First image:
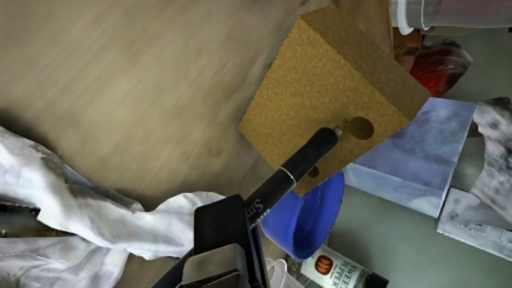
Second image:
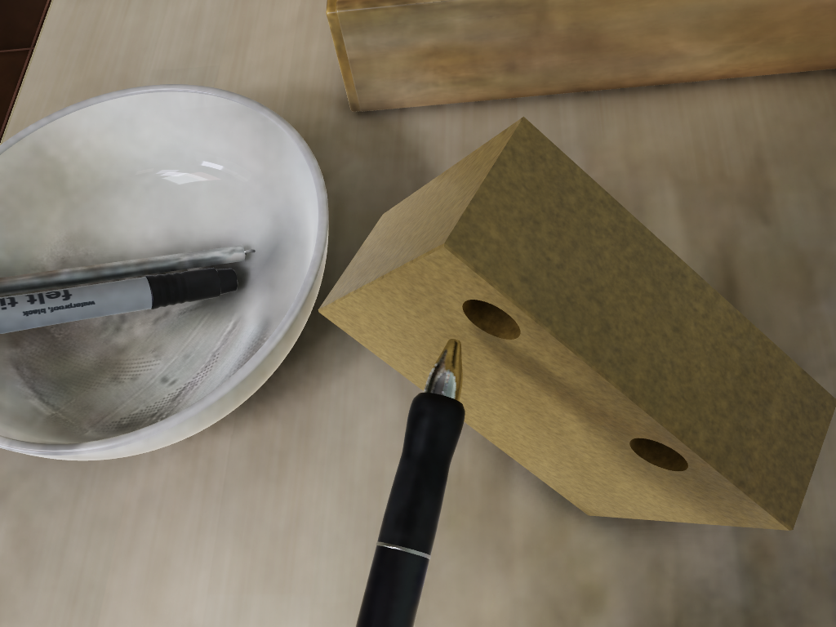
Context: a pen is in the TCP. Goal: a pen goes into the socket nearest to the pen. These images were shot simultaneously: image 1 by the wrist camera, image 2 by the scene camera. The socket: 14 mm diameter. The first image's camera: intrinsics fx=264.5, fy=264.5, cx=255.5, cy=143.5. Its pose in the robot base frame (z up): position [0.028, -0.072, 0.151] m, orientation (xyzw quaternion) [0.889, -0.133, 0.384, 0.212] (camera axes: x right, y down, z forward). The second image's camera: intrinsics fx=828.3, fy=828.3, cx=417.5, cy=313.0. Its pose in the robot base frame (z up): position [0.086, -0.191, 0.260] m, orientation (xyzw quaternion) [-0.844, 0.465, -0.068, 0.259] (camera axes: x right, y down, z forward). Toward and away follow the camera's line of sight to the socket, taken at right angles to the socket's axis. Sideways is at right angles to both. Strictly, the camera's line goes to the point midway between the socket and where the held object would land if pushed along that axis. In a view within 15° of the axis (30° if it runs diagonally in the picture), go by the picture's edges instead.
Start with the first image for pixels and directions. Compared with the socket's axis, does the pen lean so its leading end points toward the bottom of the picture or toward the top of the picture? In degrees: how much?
0°

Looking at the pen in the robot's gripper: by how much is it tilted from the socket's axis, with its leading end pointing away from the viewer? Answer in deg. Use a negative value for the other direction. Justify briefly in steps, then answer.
If it were straight, the pen would be seen about 37° from end-on
It's seen about 53° from end-on
Its tail end leans 53 - 37 = 16° away from the viewer, so its leading end points toward the viewer
=> -16

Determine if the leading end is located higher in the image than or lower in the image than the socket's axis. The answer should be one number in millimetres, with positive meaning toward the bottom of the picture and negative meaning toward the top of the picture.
-8.8
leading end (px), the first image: (346, 119)
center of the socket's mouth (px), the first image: (360, 128)
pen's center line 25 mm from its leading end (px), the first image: (315, 148)
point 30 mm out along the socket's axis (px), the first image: (333, 156)
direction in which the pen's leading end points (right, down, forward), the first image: [0.72, -0.61, 0.34]
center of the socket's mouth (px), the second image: (491, 319)
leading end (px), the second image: (455, 340)
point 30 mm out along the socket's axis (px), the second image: (424, 436)
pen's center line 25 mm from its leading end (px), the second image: (428, 449)
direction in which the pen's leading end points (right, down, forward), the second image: [0.24, -0.92, 0.32]
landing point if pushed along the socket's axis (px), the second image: (465, 322)
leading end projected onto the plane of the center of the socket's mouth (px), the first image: (350, 115)

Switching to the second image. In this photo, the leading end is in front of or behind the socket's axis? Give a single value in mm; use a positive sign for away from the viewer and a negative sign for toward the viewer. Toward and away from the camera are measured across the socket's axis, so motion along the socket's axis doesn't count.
7.8
